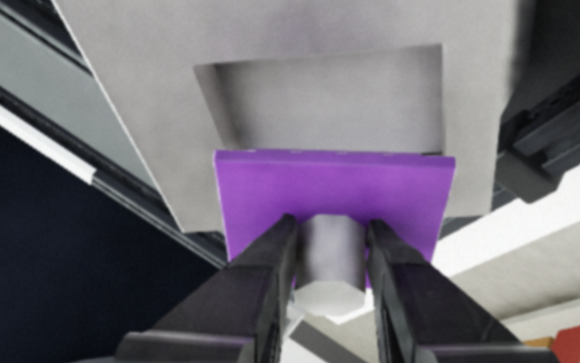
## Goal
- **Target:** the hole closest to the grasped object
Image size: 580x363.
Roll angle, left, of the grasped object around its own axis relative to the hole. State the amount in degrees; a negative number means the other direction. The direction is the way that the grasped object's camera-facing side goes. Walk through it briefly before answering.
Across its leading end, its midline runs from [251, 198] to [412, 203]
Matched to the hole, that would run from [252, 206] to [413, 196]
So it's rolled about 9° right
Answer: -9
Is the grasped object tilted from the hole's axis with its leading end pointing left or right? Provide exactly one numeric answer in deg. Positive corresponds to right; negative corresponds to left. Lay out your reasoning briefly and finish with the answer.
Leading end at [331, 201]
20 mm back along its center line: [330, 269]
If it were straight, that would be at [330, 272]
The difference has a component of 0.5 px left
At about 4.28 px/mm, that's 0.5 / 4.28 = 0.1 mm
Its back end leans asin(0.1 / 20) = 0° that way
Answer: 0
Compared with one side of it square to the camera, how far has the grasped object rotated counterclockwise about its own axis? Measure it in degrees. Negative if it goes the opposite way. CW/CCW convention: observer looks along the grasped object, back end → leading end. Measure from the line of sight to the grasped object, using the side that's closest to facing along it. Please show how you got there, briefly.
Across its leading end, its midline runs from [251, 198] to [412, 203]
Square to the camera, that would run from [251, 199] to [412, 202]
So it's rolled about 1° clockwise
Answer: -1
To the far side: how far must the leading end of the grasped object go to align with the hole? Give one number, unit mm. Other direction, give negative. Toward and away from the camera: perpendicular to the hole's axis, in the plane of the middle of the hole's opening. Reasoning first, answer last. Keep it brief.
Leading end at [331, 201], hole at [331, 135]
Gap along the axis ≈ 16.2 mm
Pushed straight in, it lands at [332, 149]
Its miss has a component of 13.7 px to the far side
Scale that way ≈ 2.46 px/mm
Offset = 13.7 / 2.46 = 5.6 mm
Answer: -5.6
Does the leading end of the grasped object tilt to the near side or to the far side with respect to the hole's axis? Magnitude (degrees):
far side, 3°
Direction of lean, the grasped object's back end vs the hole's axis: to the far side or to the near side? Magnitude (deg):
near side, 3°
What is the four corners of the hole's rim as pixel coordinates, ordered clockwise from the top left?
[191, 65], [447, 42], [445, 192], [246, 204]
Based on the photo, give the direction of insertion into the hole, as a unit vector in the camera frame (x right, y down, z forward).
[0.03, -0.86, 0.51]
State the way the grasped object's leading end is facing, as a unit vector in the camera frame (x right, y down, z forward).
[0.03, -0.83, 0.55]
